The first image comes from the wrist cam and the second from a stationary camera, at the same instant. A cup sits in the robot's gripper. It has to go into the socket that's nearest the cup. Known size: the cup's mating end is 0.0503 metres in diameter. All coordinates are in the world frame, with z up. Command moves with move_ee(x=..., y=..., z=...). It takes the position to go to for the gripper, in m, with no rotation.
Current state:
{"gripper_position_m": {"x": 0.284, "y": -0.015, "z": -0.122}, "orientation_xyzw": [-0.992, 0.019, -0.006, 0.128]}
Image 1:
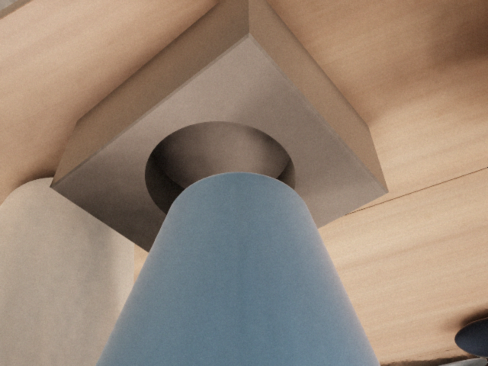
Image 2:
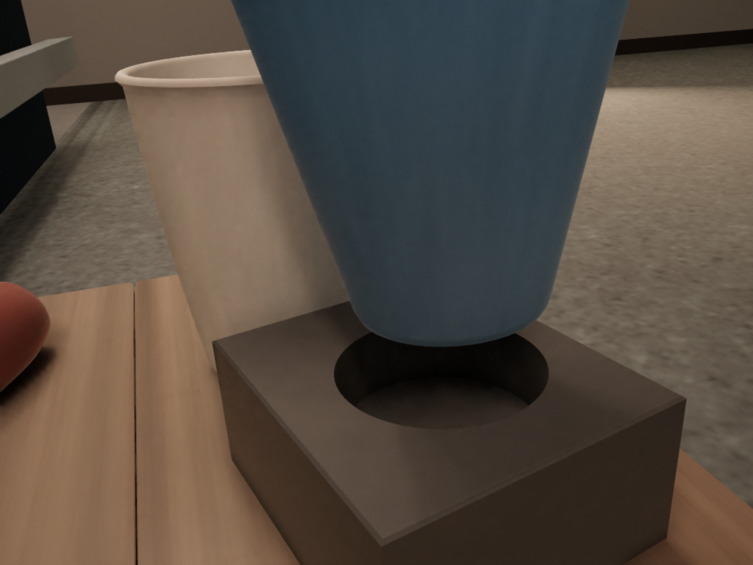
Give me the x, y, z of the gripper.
{"x": 0.284, "y": -0.015, "z": -0.122}

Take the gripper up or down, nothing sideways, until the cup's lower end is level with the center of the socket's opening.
move_ee(x=0.284, y=-0.015, z=-0.141)
